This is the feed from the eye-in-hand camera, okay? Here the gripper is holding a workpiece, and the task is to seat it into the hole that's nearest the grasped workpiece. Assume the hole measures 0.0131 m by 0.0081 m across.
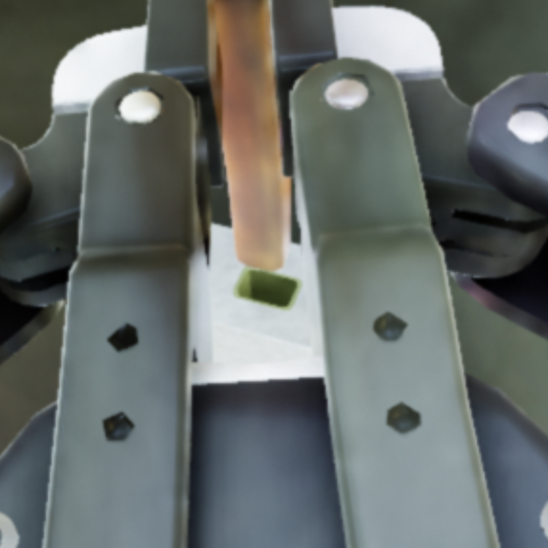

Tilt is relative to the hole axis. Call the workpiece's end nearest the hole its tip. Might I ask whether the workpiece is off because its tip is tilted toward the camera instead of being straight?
No

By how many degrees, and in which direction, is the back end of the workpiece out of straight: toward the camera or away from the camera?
11.9°, toward the camera

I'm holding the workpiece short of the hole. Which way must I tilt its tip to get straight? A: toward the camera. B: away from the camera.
A

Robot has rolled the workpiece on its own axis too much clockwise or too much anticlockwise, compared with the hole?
anticlockwise
